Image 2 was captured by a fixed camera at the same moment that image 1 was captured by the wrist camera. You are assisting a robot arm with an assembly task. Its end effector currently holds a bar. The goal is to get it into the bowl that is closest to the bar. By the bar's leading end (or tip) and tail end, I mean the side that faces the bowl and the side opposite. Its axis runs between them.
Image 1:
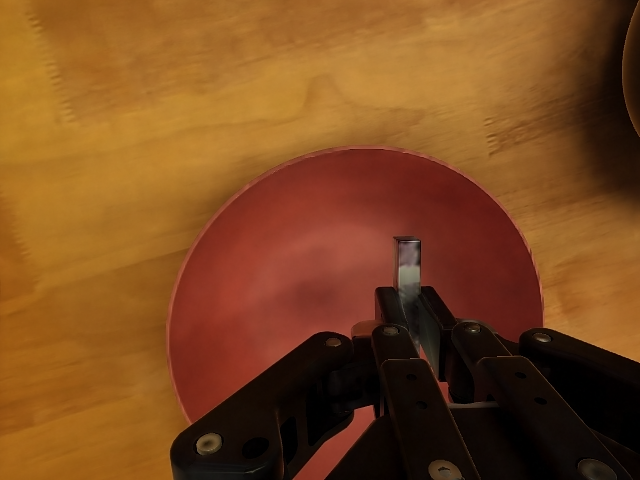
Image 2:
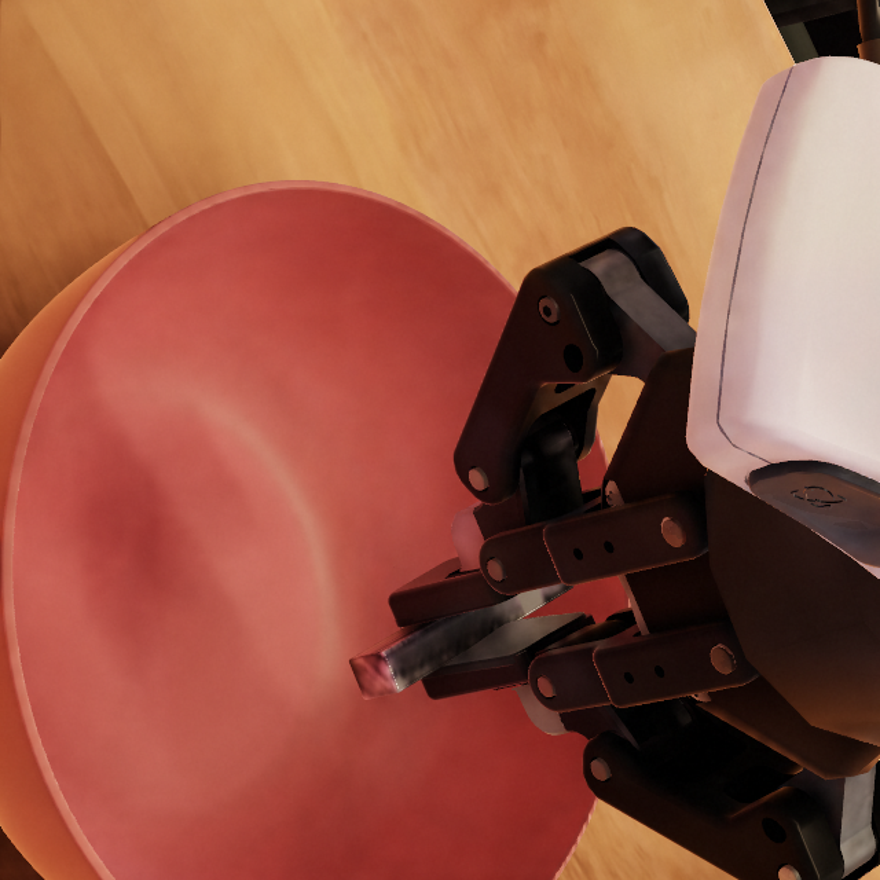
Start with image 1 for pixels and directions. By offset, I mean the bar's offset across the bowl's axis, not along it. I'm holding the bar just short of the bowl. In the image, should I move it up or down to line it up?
down
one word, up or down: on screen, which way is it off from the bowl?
up
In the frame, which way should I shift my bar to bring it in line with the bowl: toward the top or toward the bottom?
bottom
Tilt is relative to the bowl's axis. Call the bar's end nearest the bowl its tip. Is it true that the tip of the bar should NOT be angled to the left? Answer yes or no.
no
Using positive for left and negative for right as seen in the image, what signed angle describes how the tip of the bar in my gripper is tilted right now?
-4°
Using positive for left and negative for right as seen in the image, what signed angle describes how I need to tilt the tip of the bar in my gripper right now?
4°
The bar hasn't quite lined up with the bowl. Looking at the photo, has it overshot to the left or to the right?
It has overshot to the right.
